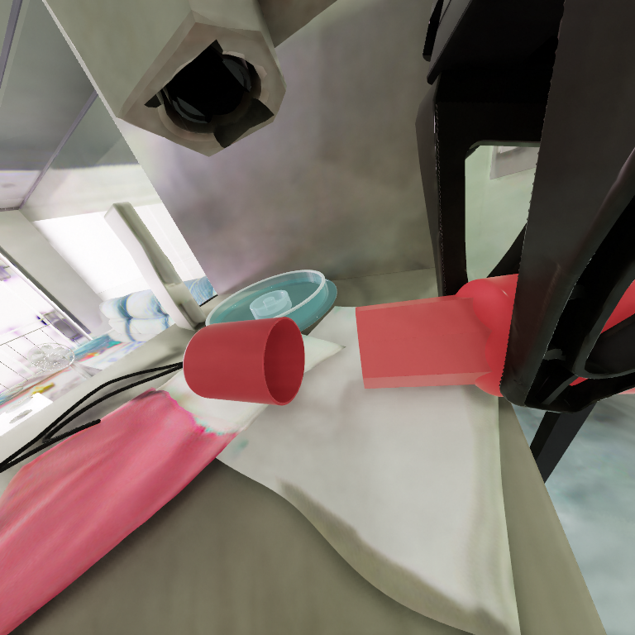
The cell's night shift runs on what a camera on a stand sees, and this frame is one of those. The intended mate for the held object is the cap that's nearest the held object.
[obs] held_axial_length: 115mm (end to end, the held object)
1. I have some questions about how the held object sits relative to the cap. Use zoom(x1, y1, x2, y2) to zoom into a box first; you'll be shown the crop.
zoom(230, 140, 590, 500)
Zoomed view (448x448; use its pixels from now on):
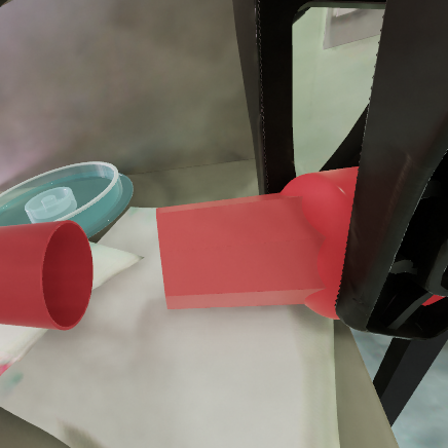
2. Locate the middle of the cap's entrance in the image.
(72, 272)
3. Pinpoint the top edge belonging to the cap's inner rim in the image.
(72, 223)
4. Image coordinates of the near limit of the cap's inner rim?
(42, 274)
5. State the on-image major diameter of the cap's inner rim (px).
104 px
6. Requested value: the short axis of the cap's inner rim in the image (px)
49 px
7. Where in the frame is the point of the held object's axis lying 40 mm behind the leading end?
(323, 242)
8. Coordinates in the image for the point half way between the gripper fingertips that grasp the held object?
(319, 266)
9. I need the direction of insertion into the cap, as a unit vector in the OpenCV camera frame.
[-0.94, 0.07, 0.33]
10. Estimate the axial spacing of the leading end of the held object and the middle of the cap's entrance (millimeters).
28.4 mm
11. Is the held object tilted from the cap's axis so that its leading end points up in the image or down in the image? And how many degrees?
down, 4°
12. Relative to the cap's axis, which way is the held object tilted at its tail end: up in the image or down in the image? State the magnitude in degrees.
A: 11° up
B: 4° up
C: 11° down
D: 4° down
B
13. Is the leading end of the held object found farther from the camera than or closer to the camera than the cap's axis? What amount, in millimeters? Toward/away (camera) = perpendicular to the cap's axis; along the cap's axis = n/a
0.0 mm
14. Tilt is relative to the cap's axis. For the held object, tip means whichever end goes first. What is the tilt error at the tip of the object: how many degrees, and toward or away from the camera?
7° toward the camera
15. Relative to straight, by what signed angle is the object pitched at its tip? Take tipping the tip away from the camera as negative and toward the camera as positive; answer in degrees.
+7°
